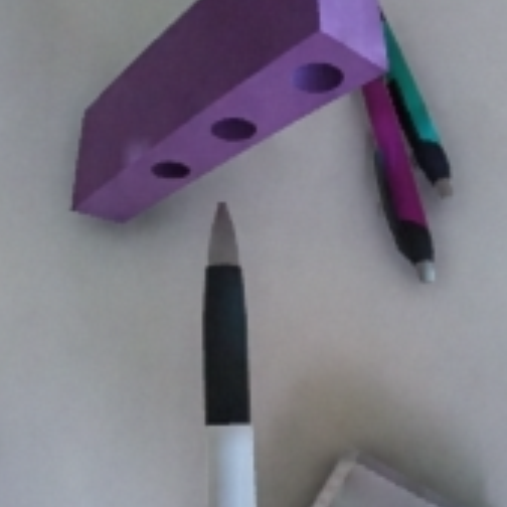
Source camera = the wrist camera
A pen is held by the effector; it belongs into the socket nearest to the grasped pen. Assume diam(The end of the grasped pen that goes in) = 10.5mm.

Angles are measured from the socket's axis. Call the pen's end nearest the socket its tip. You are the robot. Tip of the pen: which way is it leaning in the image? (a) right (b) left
b

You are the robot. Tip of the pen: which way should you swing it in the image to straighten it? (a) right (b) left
a

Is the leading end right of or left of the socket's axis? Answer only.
Left

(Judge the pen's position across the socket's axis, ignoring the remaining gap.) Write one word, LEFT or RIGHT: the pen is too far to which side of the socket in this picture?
LEFT

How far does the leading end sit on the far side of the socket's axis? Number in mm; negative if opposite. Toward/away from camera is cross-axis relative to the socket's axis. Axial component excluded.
5.0

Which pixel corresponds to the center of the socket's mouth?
(233, 129)

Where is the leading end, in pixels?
(222, 203)

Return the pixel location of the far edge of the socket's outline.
(233, 141)

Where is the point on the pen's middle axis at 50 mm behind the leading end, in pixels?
(227, 404)

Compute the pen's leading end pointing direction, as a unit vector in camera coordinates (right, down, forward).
[-0.04, -0.95, 0.30]

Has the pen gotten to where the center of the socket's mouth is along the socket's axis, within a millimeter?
No

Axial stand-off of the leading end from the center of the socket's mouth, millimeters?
18.6 mm

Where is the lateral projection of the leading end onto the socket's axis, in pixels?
(232, 195)

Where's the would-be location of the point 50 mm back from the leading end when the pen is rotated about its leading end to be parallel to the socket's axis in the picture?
(220, 404)

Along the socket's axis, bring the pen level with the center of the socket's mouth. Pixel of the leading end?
(223, 139)
